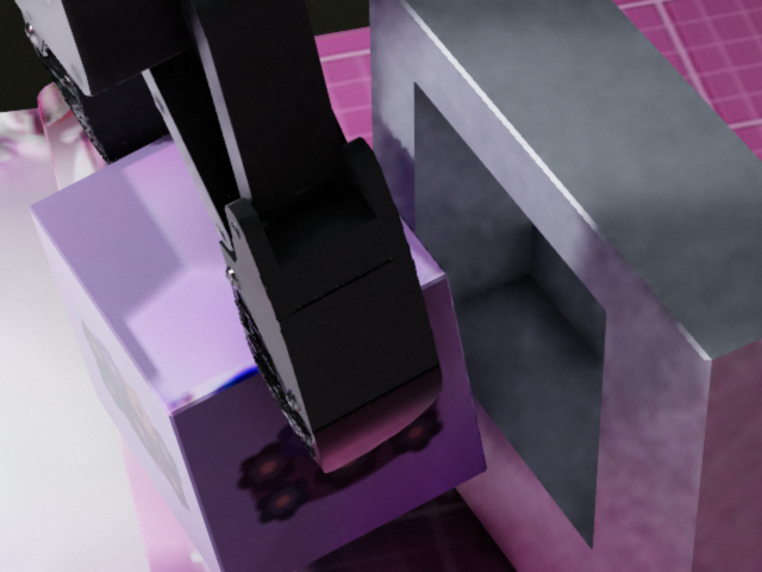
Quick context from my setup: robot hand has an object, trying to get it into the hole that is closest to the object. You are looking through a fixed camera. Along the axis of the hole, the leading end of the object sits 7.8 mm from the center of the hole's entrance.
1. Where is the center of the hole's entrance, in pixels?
(503, 316)
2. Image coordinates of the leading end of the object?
(391, 270)
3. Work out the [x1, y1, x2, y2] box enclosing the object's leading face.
[289, 69, 492, 469]
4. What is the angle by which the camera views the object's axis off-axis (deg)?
77
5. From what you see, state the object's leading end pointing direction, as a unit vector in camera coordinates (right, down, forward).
[0.86, -0.46, 0.21]
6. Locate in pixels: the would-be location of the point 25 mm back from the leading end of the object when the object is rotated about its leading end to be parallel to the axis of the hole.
(284, 313)
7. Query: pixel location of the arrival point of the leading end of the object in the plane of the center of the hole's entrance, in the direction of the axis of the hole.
(424, 257)
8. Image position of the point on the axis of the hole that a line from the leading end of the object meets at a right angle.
(469, 330)
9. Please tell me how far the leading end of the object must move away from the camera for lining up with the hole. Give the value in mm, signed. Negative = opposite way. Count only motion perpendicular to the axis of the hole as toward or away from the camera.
-29
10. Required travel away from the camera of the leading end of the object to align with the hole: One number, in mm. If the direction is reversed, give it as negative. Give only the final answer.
-29
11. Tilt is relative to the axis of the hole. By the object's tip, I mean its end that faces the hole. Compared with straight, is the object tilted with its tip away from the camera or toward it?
It's tilted with its tip toward the camera.
